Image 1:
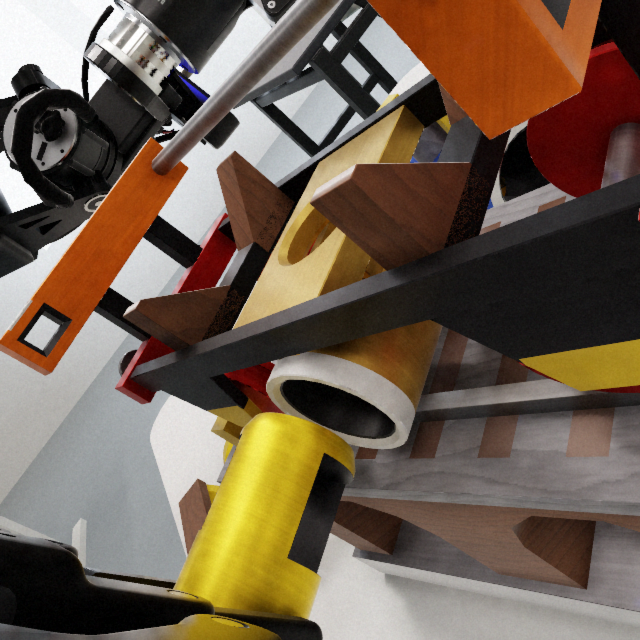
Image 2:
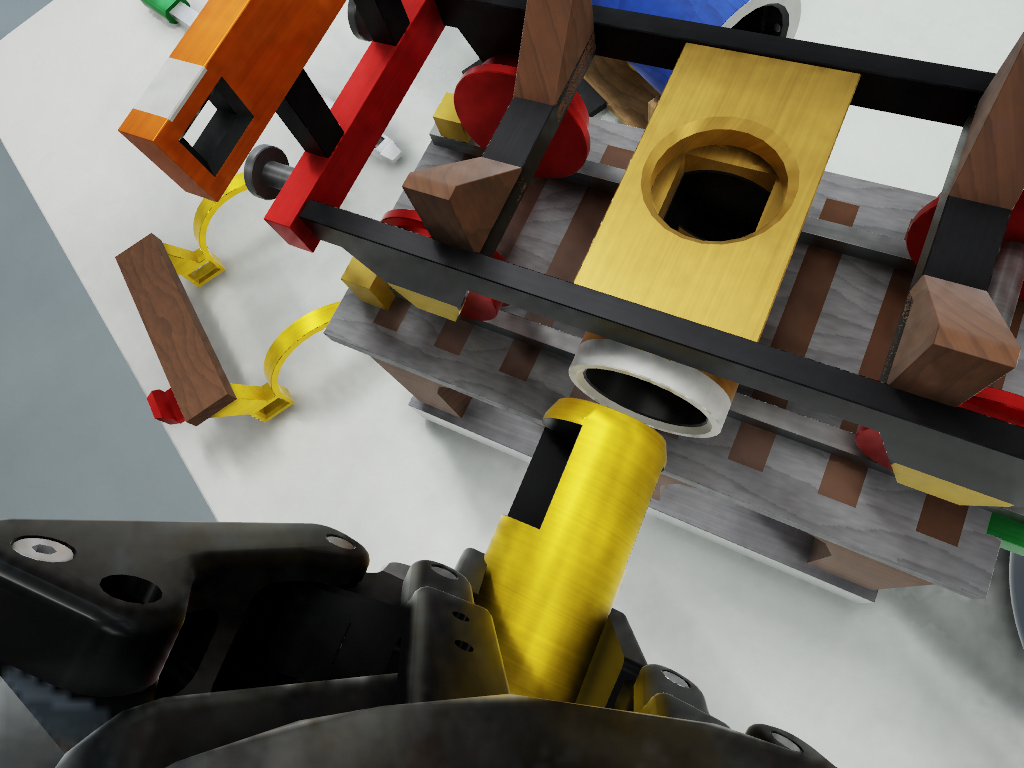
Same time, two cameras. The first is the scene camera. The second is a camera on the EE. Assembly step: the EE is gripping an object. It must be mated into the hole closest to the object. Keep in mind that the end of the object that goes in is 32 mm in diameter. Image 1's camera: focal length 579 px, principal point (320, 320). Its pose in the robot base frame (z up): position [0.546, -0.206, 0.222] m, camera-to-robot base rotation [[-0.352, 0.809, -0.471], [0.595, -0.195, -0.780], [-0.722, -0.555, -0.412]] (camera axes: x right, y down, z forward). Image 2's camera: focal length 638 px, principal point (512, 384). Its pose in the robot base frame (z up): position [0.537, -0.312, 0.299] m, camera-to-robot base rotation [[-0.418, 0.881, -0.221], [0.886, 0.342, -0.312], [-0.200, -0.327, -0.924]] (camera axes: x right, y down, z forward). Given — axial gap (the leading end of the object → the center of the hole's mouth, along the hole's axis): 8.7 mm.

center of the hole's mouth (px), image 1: (334, 413)
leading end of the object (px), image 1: (303, 437)
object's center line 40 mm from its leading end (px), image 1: (246, 591)
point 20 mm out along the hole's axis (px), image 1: (308, 482)
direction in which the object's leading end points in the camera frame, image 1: [0.33, -0.81, 0.48]
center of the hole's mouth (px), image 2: (641, 401)
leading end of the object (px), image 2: (611, 422)
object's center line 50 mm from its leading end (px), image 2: (533, 615)
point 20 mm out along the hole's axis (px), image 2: (611, 473)
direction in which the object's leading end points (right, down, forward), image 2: [0.40, -0.89, 0.21]
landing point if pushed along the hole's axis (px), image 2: (624, 391)
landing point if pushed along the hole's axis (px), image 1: (314, 408)

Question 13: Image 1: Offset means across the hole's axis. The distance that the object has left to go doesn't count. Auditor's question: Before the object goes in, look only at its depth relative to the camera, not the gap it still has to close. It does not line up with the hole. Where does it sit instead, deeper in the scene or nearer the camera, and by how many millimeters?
Deeper in the scene, 1.9 mm

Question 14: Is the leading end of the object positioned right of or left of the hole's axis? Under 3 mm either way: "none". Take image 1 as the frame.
left

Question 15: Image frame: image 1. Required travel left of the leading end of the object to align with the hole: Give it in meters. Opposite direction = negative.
-0.0055

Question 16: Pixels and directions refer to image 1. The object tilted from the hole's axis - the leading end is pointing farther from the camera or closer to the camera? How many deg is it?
farther, 1°

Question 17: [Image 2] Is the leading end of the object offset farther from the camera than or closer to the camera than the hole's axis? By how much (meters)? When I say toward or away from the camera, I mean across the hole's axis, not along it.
closer, 0.0030 m
